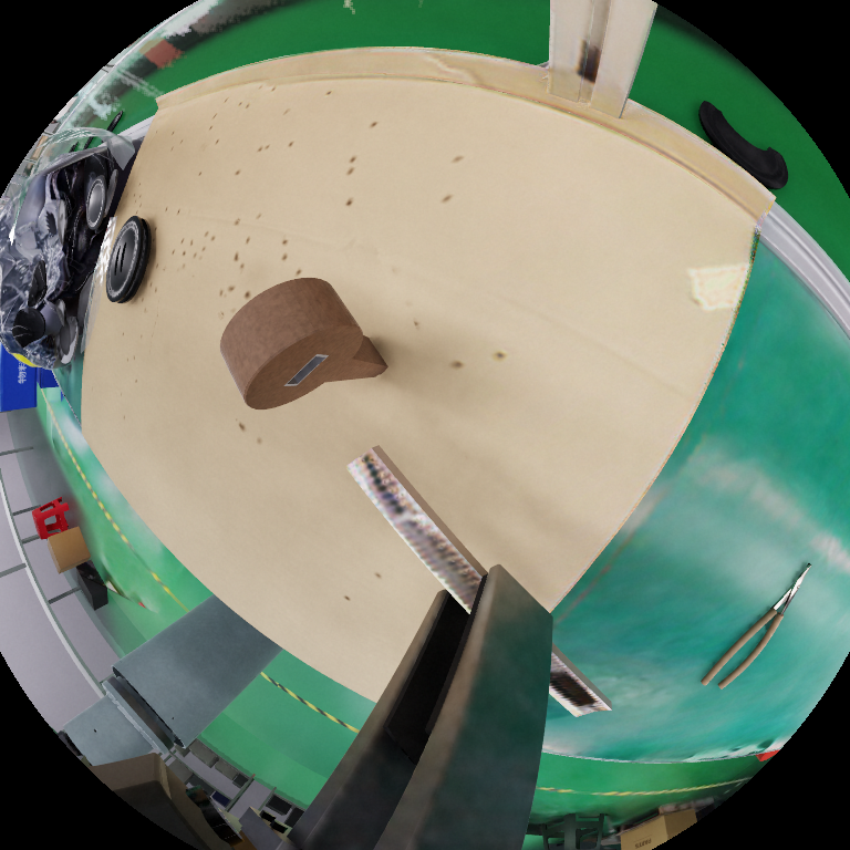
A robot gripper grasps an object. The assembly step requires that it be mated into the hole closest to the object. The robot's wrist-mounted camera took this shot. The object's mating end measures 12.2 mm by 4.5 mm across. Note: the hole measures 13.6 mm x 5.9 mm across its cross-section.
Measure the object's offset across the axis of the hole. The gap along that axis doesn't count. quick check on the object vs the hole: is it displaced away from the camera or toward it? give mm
away from the camera, 4.4 mm
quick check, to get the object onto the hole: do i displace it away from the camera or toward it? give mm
toward the camera, 4.4 mm
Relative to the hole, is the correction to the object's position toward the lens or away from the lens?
Toward the lens
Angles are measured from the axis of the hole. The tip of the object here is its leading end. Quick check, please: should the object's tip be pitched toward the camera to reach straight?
Yes
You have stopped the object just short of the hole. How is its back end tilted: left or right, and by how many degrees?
Right, 4°
